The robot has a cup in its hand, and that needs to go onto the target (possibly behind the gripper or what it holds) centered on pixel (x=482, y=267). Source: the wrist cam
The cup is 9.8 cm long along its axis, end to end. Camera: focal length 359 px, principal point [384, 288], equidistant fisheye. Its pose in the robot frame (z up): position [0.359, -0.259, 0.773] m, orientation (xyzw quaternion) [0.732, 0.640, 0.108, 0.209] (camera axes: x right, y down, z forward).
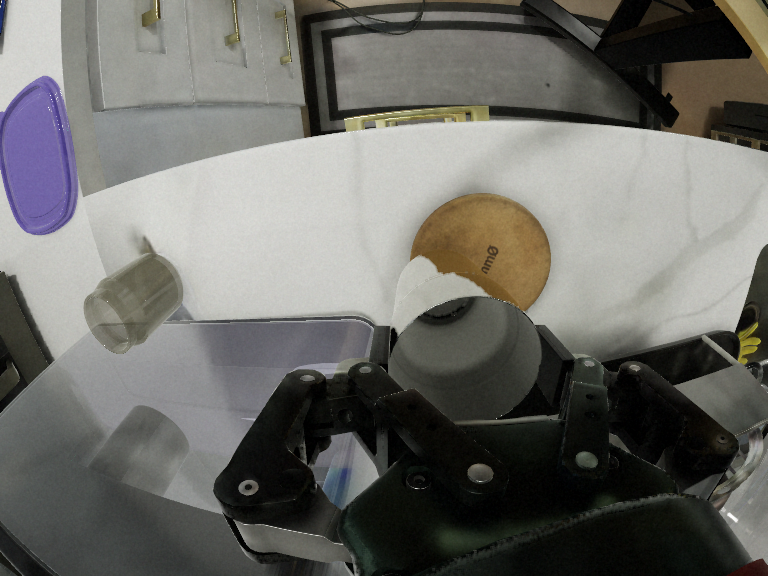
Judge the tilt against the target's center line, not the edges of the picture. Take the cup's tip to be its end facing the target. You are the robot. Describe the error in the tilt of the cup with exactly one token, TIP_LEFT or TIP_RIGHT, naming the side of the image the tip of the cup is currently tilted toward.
TIP_LEFT

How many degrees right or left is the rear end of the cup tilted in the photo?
6.8° right.

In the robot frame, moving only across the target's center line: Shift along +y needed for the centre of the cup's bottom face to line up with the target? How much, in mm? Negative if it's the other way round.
31.3

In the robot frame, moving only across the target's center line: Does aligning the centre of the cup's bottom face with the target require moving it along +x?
no

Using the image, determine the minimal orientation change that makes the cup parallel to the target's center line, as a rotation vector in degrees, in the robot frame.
[6, 5, 0]

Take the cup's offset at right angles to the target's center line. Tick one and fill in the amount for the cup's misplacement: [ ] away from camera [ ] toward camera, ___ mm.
Away from camera, 2.7 mm

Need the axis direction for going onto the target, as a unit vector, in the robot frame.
[0.00, 0.00, -1.00]

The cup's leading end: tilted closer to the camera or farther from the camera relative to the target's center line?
farther

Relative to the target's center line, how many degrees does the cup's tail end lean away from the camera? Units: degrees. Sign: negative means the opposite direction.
-3.9

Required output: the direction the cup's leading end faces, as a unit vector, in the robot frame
[0.08, -0.11, -0.99]

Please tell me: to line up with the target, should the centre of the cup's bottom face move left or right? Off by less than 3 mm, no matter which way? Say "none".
right

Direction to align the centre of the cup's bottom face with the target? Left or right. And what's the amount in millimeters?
31.8 mm right
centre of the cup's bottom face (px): [438, 287]
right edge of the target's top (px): [551, 253]
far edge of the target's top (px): [492, 328]
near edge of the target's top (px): [469, 197]
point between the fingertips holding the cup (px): [458, 341]
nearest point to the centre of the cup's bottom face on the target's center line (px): [484, 274]
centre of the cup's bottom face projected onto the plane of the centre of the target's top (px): [438, 280]
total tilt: 7.8°
